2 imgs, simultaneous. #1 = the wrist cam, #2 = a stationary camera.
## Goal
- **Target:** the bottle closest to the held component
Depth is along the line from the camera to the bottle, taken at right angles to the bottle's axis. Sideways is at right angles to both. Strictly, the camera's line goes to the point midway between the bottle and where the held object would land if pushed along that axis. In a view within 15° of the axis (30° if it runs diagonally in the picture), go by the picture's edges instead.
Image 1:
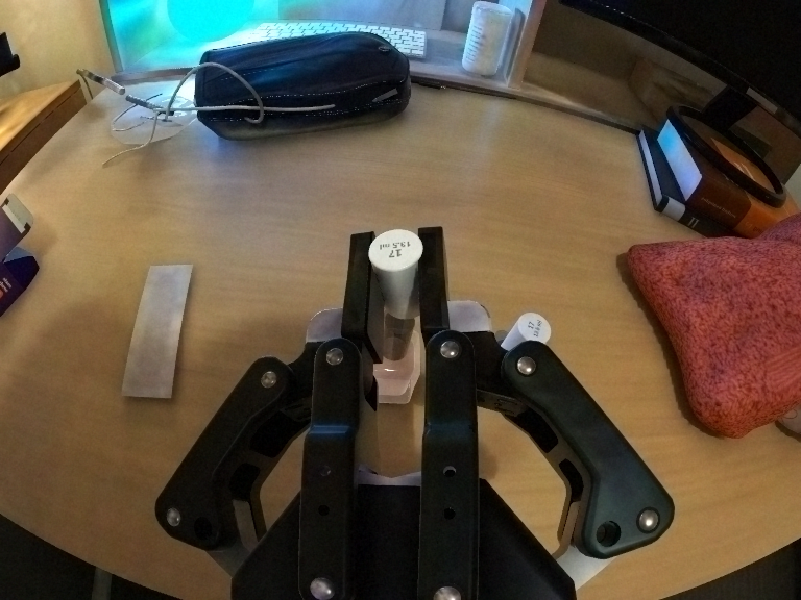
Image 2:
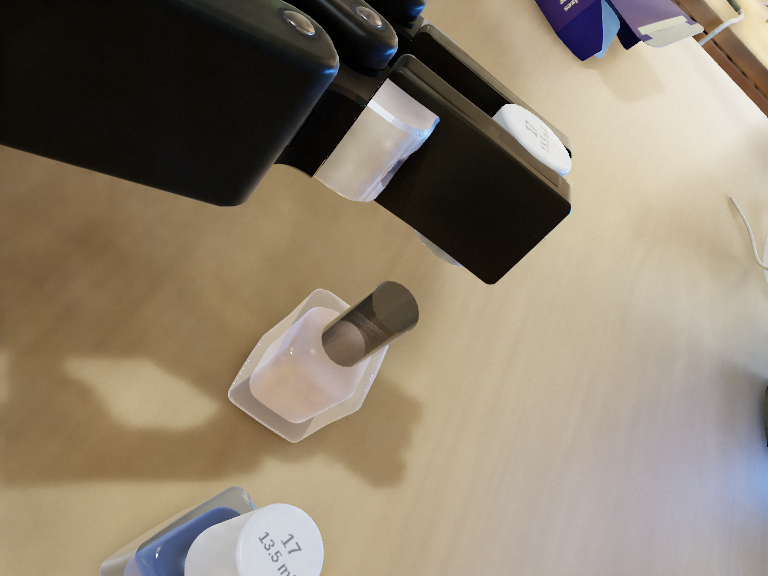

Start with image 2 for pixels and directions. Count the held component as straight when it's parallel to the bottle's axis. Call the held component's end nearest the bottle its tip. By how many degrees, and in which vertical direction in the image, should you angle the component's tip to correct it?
7° up
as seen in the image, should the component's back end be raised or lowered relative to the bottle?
it should be lowered.
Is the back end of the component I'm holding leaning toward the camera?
No.
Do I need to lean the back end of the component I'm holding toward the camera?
Yes.
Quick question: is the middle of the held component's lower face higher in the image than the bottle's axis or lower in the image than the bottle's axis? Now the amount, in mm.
7 mm higher
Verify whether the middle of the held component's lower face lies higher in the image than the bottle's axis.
Yes
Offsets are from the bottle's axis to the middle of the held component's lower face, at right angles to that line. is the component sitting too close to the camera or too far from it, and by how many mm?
too close to the camera, 2 mm
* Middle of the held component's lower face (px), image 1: (407, 298)
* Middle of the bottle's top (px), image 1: (399, 321)
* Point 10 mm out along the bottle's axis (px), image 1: (402, 307)
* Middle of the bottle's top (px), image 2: (396, 306)
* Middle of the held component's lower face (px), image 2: (441, 233)
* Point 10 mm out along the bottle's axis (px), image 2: (420, 289)
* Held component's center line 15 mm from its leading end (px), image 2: (492, 182)
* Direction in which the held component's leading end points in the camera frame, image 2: [-0.58, 0.58, 0.57]
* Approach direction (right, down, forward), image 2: [-0.53, 0.40, 0.74]
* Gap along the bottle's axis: 27 mm
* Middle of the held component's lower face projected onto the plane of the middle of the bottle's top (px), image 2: (372, 286)
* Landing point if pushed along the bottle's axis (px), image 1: (398, 335)
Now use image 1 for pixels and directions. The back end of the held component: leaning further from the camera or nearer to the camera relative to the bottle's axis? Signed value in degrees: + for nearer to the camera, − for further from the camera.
4
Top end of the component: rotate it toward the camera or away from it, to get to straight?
Away
